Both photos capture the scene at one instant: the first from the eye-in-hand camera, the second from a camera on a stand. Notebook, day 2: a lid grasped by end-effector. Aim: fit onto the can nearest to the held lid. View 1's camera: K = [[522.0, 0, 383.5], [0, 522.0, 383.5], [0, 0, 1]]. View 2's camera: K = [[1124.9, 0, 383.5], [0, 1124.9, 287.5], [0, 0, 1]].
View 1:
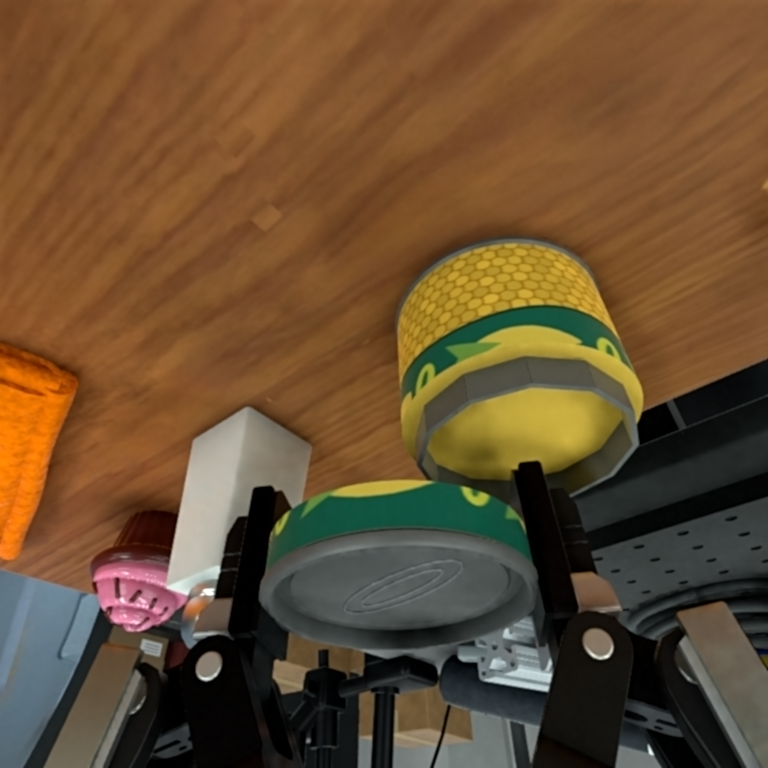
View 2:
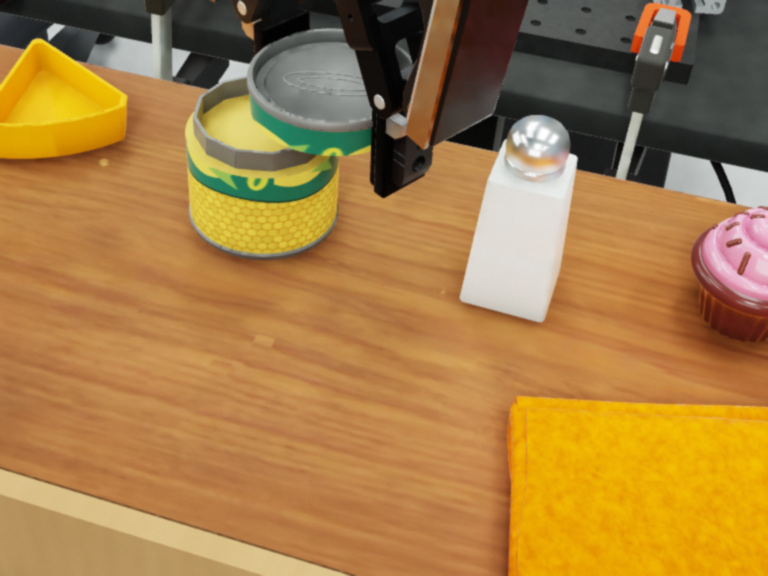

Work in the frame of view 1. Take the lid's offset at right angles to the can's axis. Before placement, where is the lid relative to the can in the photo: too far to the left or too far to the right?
It's too far to the left.
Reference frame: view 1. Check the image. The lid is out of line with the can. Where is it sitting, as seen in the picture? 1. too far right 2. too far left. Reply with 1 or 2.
2
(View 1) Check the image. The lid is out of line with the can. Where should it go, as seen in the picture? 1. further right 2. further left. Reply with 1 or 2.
1
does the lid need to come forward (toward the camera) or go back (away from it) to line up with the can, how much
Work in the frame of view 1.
forward, 6.1 mm
